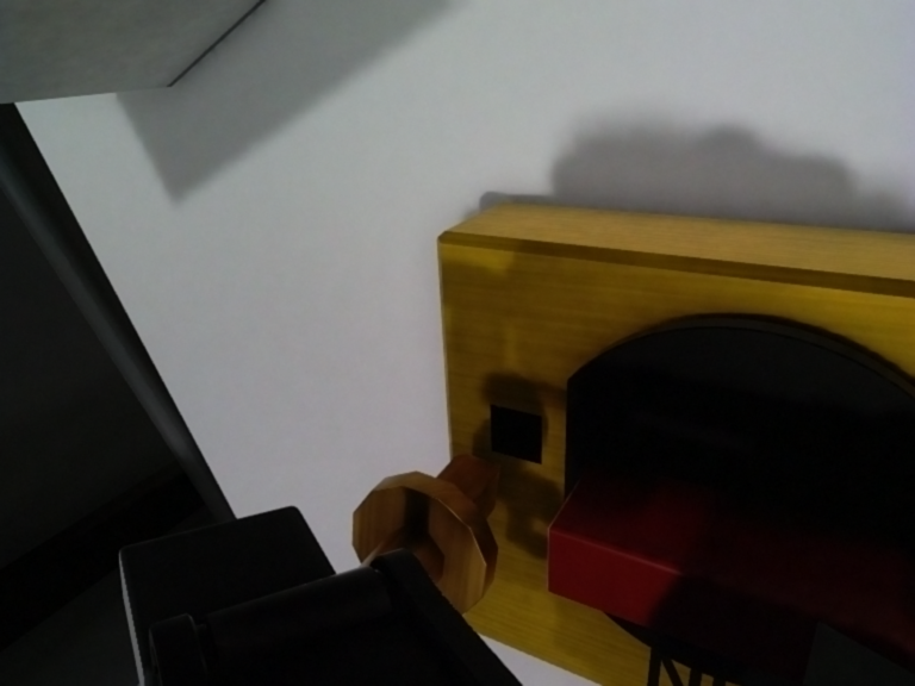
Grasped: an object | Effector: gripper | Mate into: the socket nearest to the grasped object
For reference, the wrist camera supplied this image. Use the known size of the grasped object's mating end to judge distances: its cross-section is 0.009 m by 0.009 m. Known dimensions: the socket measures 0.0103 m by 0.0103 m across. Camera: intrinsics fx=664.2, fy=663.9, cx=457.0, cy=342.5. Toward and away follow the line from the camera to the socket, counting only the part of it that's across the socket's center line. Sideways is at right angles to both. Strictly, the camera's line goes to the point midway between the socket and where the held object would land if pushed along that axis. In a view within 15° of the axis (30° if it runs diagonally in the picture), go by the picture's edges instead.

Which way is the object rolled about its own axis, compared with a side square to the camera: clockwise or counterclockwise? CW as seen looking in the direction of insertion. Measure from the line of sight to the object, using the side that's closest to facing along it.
counterclockwise
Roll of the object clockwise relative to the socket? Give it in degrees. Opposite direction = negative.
+6
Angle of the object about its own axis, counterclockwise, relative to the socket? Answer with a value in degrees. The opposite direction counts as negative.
-6
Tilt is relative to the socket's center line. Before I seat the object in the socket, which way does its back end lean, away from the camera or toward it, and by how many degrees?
Toward the camera, by 7 degrees.
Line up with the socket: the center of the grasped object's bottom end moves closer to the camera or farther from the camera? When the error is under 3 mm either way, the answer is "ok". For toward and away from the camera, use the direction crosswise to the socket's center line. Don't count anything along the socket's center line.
ok
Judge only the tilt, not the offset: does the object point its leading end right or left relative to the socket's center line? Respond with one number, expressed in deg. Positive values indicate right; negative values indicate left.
-1
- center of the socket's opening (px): (515, 434)
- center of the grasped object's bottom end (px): (481, 474)
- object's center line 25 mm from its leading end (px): (421, 547)
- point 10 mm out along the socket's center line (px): (494, 458)
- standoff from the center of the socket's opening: 15.4 mm
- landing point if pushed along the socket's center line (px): (515, 435)
